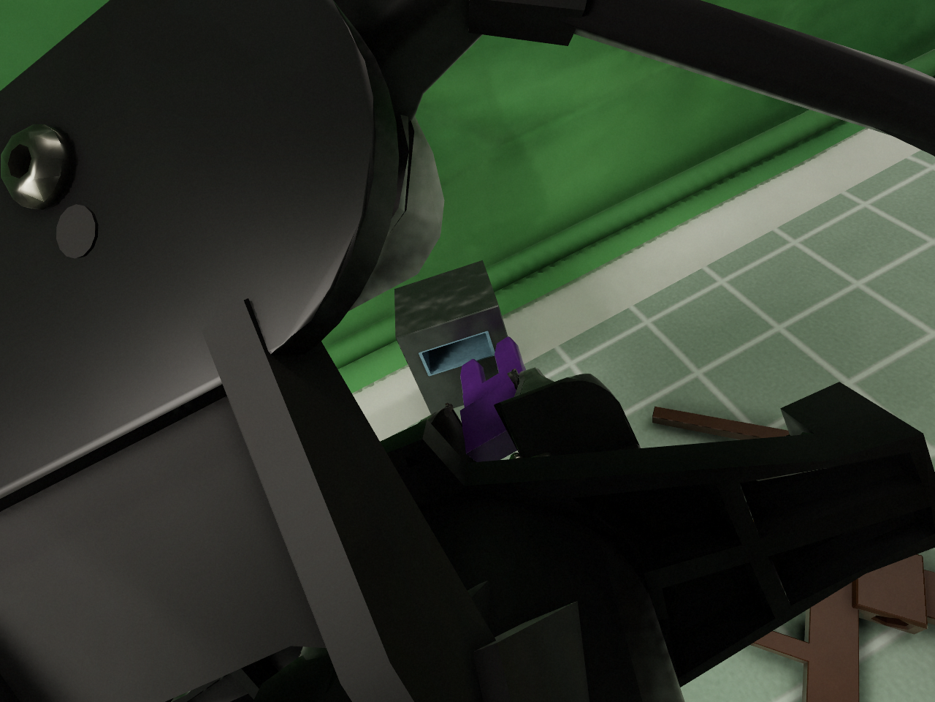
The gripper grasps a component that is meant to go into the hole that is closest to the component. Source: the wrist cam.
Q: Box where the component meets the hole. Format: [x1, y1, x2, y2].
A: [360, 270, 600, 510]
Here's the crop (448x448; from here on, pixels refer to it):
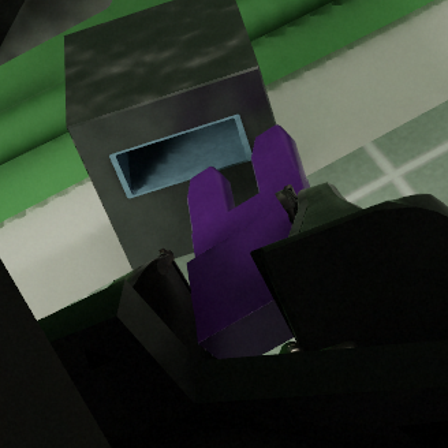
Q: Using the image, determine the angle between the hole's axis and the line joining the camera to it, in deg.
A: 36.0
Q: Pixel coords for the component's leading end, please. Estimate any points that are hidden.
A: (237, 155)
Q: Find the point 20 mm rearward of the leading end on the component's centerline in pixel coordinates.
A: (251, 219)
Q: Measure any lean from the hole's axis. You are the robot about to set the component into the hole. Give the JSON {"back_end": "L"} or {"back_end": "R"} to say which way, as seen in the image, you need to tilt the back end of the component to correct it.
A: {"back_end": "R"}
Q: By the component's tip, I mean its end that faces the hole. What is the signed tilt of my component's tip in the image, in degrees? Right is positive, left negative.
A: 1.6°
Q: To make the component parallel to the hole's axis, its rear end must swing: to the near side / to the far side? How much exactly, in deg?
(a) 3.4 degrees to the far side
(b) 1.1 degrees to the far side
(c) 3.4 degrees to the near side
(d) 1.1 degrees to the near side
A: c
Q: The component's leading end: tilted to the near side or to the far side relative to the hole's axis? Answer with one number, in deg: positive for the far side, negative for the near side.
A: -3.4
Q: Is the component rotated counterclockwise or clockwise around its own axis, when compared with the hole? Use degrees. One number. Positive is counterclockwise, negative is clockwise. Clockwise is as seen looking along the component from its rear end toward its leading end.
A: +20.2
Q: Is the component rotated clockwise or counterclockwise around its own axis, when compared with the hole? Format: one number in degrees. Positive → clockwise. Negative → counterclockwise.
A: -20.2
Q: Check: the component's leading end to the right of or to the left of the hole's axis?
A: Right
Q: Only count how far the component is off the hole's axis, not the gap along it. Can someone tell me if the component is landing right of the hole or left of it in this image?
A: It's landing right of it.
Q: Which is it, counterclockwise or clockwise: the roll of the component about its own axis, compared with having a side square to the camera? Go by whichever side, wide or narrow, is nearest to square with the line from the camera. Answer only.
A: Counterclockwise
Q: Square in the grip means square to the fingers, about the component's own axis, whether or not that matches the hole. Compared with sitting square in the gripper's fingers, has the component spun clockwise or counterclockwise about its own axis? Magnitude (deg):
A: 8.5 degrees counterclockwise
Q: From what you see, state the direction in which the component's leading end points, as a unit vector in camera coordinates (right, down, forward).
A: [-0.11, -0.62, 0.77]
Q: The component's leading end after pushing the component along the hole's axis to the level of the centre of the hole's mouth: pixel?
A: (233, 144)
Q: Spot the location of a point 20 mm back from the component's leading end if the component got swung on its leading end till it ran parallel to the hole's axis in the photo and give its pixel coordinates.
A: (253, 214)
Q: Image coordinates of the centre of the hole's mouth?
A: (182, 157)
